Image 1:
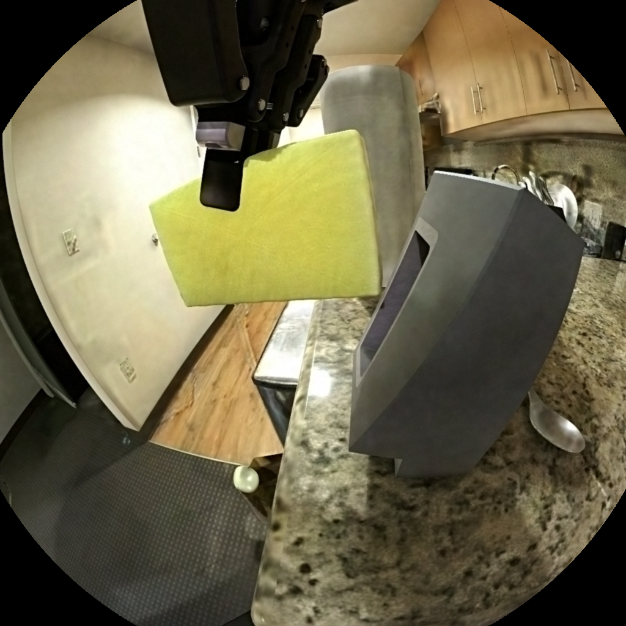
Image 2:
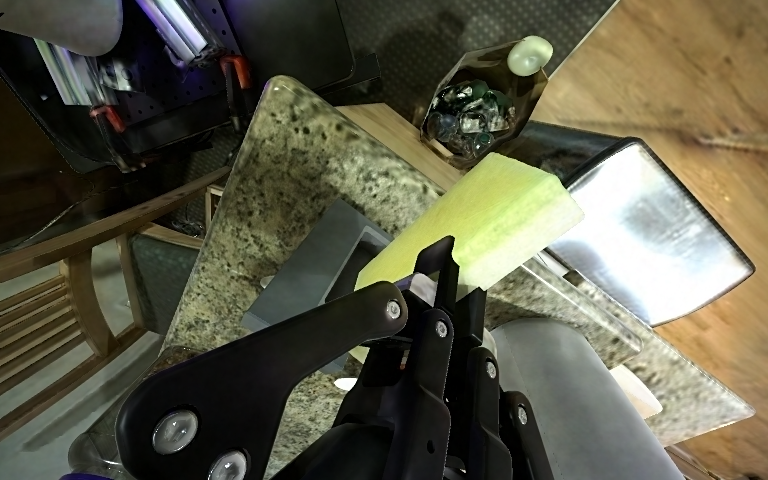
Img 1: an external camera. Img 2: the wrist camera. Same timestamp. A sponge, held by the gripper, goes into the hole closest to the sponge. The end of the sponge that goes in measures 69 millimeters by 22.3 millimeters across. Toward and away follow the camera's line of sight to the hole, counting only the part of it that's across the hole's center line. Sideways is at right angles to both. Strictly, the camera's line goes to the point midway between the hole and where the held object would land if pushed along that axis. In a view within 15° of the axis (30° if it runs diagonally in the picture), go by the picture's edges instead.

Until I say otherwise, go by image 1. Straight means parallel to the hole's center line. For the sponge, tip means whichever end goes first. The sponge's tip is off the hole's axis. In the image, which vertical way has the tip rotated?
Up
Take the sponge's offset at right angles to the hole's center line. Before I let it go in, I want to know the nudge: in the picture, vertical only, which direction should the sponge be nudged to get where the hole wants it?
Down
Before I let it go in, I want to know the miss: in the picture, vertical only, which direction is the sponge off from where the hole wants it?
Up
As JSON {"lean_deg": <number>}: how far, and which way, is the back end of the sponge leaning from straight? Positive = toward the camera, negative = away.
{"lean_deg": -16}
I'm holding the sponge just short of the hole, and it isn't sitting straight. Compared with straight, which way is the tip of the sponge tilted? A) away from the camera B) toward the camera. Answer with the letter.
B
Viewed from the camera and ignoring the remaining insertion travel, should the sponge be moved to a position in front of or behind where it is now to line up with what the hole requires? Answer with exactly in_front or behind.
behind
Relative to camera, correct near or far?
Far
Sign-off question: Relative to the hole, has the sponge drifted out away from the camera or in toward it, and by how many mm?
In toward the camera, 3.1 mm
